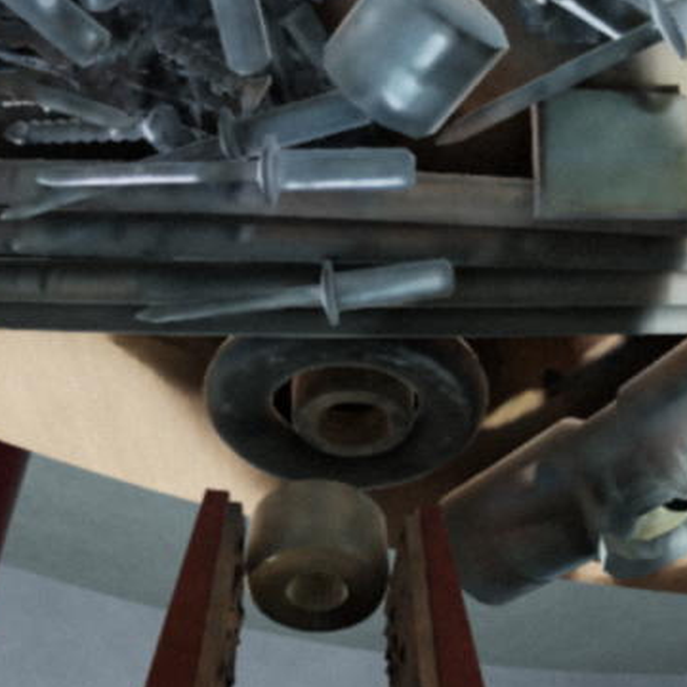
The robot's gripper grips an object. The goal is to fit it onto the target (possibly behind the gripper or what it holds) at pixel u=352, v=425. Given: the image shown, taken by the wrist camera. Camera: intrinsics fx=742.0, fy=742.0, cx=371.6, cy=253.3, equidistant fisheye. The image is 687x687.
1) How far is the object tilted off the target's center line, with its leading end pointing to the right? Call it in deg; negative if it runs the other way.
-1.0

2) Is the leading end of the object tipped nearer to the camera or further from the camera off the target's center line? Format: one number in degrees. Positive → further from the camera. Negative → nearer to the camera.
17.8

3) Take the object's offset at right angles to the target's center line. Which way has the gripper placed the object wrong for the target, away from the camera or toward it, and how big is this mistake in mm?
Away from the camera, 2.0 mm.
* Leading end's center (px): [317, 529]
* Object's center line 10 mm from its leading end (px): [317, 573]
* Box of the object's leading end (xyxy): [249, 478, 386, 575]
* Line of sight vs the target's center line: 53.9 deg
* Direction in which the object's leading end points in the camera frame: [-0.04, -0.39, 0.92]
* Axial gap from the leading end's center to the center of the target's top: 20.5 mm
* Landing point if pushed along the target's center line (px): [321, 431]
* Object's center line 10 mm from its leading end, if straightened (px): [316, 584]
